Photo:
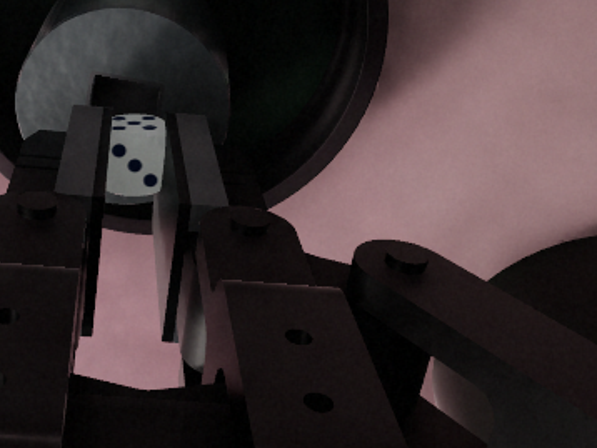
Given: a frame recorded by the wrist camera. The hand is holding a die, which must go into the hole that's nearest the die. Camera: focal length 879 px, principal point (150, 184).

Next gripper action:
Swing the die's back end 3° left and 7° farther from the camera, pivoting on its leading end. Twist it 11° clockwise, as seen from its back end. Move the die 2.9 mm left and 4.5 mm closer to the camera. Then slide it straight in.
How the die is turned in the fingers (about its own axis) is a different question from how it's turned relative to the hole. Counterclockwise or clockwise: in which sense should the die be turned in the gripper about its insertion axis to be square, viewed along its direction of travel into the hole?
Clockwise
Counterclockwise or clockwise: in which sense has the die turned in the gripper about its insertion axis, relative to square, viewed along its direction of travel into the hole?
Counterclockwise
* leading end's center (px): (133, 143)
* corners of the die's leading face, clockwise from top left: (101, 113), (165, 113), (165, 172), (102, 173)
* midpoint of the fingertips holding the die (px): (133, 179)
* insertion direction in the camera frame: [0.05, -0.47, 0.88]
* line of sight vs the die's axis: 19°
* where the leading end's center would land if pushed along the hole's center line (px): (134, 137)
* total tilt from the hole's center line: 8°
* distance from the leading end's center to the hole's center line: 5.4 mm
